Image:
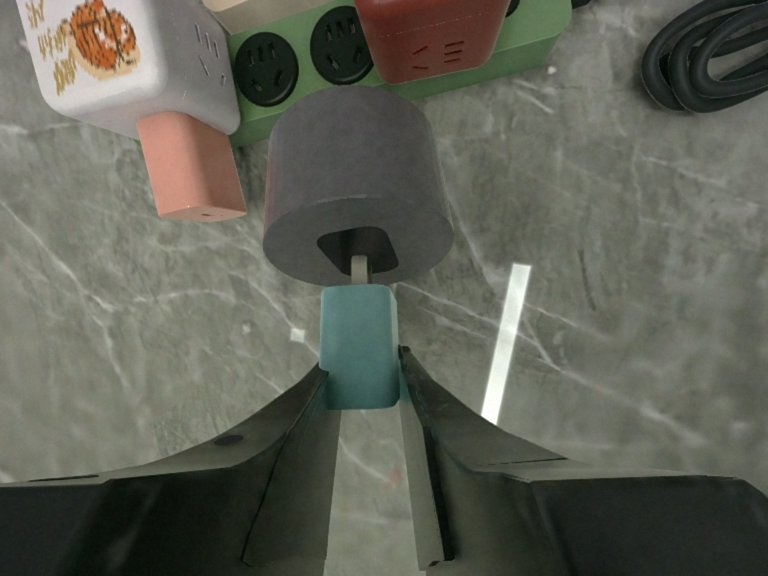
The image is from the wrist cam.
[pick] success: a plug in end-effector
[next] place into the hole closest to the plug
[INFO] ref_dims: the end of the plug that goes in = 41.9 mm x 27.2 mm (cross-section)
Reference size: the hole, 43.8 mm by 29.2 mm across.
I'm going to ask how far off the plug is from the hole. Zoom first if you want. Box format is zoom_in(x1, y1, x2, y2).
zoom_in(170, 150, 490, 470)
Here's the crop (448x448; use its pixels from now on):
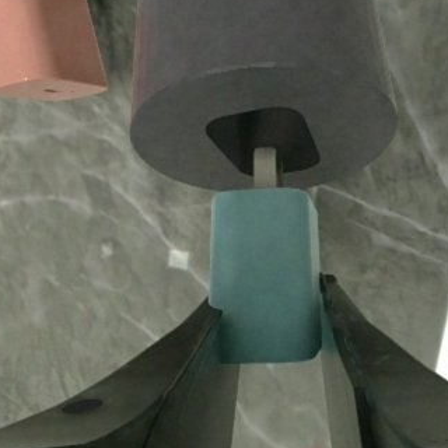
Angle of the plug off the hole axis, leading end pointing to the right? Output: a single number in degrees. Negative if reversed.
+3
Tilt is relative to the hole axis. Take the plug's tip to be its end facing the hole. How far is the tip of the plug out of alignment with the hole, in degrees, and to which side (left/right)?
3 degrees, right
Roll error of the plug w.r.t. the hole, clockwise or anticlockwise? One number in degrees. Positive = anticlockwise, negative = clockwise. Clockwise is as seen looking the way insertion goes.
-5
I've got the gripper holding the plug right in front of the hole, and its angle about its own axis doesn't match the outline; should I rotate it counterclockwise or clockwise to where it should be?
Rotate it 5° counterclockwise.
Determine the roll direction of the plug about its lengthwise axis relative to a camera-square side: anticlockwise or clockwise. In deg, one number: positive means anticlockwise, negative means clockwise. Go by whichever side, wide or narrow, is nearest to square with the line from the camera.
+11
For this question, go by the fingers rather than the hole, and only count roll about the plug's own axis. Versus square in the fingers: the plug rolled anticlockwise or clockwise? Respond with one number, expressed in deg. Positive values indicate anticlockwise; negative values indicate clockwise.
+9
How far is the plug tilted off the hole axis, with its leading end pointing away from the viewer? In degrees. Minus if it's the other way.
-8
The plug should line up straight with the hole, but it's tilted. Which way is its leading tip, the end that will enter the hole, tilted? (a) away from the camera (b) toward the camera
b
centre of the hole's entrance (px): [268, 147]
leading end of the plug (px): [269, 154]
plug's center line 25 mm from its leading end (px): [269, 234]
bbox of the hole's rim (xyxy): [206, 106, 320, 176]
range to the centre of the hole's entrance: 13.8 cm
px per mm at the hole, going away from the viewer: 1.5
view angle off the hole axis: 63 degrees
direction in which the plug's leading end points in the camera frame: [-0.02, -0.97, 0.23]
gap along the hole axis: 3 mm
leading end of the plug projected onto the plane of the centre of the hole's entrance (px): [268, 146]
